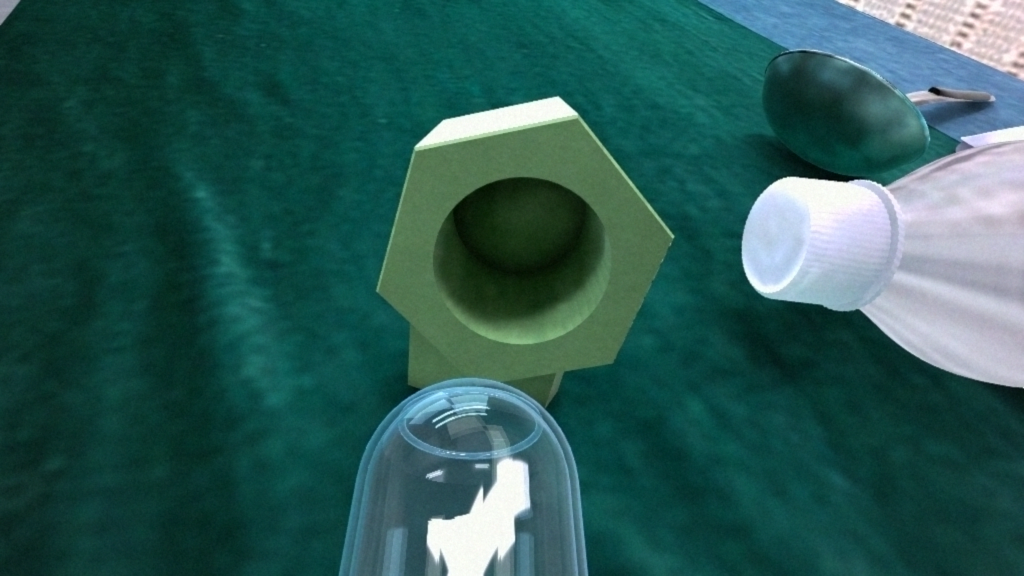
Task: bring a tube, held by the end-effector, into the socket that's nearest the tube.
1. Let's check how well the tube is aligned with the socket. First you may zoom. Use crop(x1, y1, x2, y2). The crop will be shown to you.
crop(280, 126, 730, 576)
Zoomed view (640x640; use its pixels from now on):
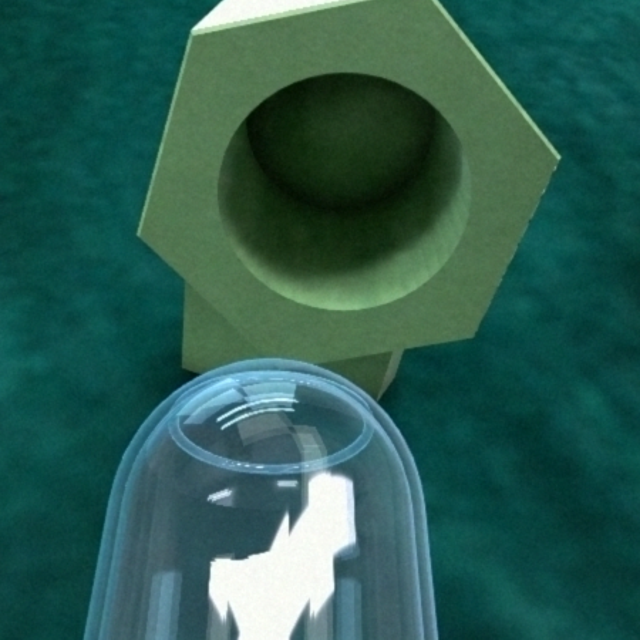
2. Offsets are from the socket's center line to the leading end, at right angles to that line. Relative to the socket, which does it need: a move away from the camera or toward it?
toward
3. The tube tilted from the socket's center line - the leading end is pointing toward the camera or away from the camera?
toward
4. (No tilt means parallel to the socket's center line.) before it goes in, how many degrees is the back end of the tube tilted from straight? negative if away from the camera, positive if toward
-25°
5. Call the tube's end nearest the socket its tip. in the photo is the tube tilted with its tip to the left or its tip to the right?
left
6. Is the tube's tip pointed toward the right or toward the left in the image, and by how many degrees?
Toward the left, 2°
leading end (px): (273, 379)
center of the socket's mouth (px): (344, 199)
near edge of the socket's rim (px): (351, 72)
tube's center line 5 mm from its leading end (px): (271, 448)
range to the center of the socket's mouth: 7.0 cm
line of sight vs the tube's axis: 59 deg
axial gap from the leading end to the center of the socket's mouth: 20.9 mm
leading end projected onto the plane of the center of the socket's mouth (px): (288, 251)
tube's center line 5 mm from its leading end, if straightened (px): (268, 425)
